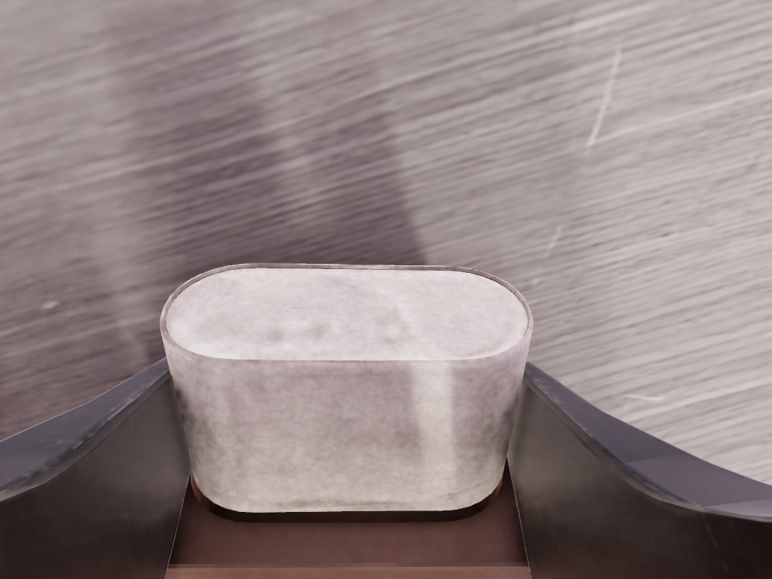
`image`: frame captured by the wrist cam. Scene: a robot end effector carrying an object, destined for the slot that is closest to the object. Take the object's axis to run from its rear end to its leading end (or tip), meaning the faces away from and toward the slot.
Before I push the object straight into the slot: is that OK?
Not yet. Move the object 3.0 mm to the far side. Then slide it straight in.

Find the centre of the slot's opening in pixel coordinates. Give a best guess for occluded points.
x=348, y=460

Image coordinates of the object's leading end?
x=350, y=455

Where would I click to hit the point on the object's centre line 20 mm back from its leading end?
x=349, y=392

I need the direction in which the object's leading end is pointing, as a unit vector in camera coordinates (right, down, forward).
[-0.03, 0.82, 0.57]

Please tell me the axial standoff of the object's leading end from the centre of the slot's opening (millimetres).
5.2

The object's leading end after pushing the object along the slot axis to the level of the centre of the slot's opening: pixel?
x=350, y=470

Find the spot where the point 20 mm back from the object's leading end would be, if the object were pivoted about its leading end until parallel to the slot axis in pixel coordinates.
x=349, y=392
